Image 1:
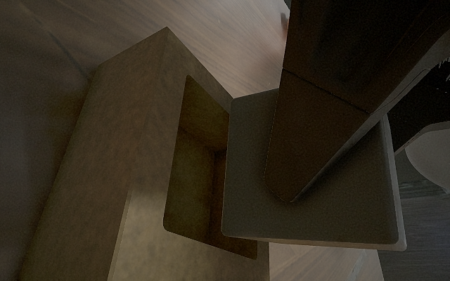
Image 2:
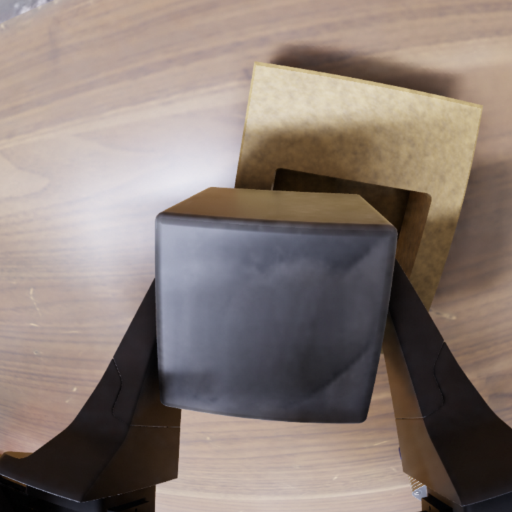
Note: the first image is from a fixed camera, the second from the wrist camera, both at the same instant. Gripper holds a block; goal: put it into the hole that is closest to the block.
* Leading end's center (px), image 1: (256, 177)
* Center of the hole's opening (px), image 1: (224, 171)
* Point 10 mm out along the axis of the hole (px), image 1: (246, 166)
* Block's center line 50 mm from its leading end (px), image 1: (382, 168)
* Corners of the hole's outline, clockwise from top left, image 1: (186, 72), (256, 141), (257, 260), (161, 229)
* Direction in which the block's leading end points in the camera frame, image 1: [-0.84, 0.13, 0.52]
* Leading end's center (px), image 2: (279, 264)
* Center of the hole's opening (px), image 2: (339, 257)
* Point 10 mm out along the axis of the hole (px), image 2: (341, 269)
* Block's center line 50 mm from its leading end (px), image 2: (268, 329)
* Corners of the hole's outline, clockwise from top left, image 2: (274, 166), (433, 194), (391, 331), (248, 310)
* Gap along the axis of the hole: 4 mm
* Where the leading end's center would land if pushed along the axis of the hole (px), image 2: (280, 260)
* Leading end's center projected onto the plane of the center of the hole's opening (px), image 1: (249, 178)
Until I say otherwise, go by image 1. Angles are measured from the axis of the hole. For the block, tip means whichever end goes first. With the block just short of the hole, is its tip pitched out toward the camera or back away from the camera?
Back away from the camera
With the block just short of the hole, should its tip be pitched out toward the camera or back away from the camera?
Out toward the camera
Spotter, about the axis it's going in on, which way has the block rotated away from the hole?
Counterclockwise
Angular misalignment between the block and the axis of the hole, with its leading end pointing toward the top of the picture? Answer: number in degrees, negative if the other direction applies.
+6
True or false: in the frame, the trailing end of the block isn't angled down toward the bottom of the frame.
False
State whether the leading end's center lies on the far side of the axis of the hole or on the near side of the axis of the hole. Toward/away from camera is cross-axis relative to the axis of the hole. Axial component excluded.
Far side
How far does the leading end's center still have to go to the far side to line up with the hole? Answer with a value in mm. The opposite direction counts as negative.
-21
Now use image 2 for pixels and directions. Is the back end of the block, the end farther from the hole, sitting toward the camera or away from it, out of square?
Toward the camera
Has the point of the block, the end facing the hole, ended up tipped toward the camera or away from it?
Away from it
